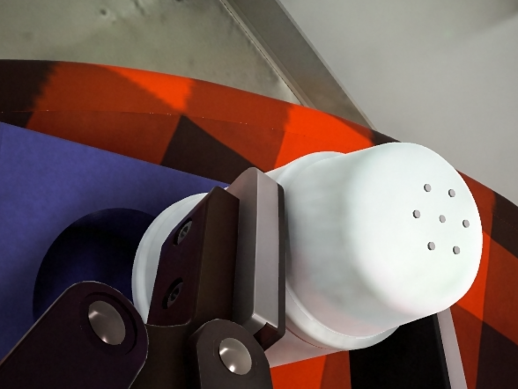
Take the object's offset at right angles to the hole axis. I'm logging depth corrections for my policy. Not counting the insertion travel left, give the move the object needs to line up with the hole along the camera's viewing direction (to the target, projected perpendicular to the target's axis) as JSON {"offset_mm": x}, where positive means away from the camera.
{"offset_mm": -19.2}
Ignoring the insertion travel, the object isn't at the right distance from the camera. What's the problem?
It's too far from the camera.
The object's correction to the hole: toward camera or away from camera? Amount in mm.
Toward camera, 19.2 mm.
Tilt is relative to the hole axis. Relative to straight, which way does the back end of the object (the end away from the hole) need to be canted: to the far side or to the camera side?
Far side
